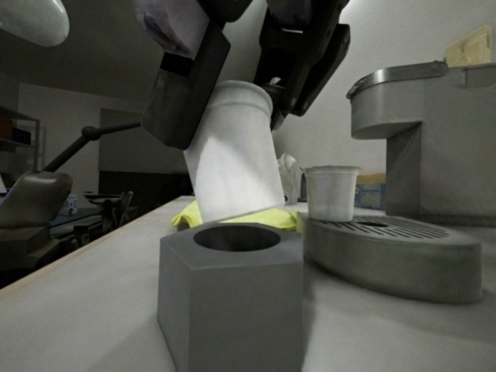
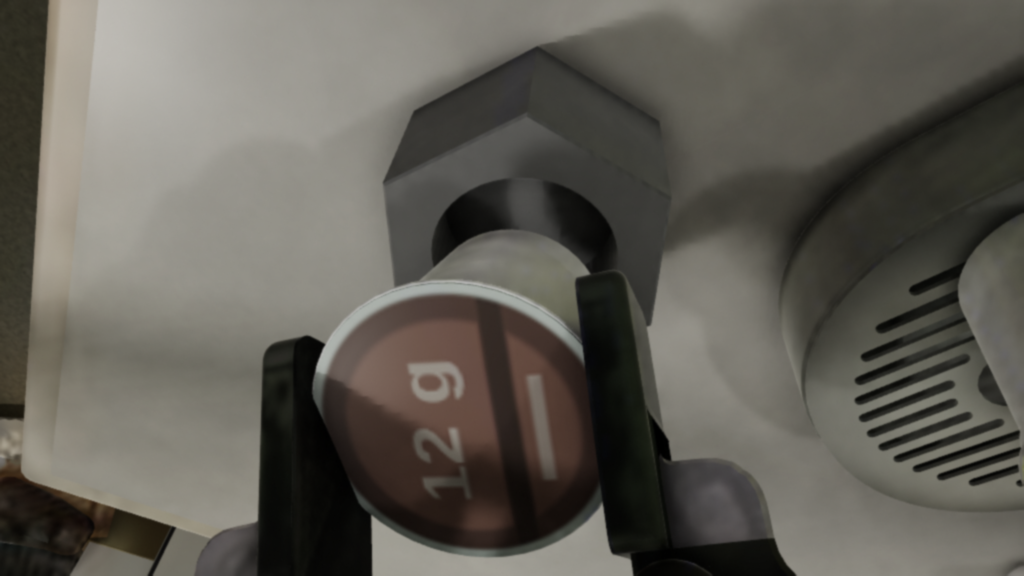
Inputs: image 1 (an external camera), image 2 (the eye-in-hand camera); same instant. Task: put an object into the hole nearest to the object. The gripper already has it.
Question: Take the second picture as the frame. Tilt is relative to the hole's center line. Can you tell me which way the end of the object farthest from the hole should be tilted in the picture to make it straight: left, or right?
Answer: Right
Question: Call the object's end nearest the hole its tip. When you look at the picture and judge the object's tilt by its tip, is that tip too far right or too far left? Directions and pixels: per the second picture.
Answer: The tip is too far right.
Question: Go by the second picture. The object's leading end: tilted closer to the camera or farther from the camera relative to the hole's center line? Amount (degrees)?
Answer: 15° farther
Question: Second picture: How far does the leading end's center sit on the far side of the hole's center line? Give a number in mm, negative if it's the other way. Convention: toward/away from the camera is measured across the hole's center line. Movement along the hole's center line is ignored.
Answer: 5.8
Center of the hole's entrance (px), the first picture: (237, 235)
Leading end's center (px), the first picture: (245, 215)
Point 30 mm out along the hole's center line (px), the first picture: (239, 171)
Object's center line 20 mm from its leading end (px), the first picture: (234, 171)
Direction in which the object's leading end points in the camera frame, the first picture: [0.24, 0.96, -0.15]
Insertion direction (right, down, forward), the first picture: [-0.03, 1.00, -0.02]
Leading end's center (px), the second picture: (515, 311)
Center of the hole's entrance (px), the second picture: (523, 259)
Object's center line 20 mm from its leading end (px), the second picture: (496, 354)
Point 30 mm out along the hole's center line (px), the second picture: (512, 356)
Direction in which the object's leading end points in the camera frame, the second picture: [0.18, -0.37, 0.91]
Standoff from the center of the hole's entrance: 10.3 mm
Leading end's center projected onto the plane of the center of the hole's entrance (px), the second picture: (519, 281)
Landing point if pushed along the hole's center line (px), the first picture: (244, 238)
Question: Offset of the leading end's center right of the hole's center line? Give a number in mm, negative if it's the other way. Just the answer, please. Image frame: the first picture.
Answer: 3.0
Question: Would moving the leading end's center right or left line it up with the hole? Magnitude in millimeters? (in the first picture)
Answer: 3.0 mm left
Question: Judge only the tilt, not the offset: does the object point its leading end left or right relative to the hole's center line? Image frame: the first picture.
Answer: Right
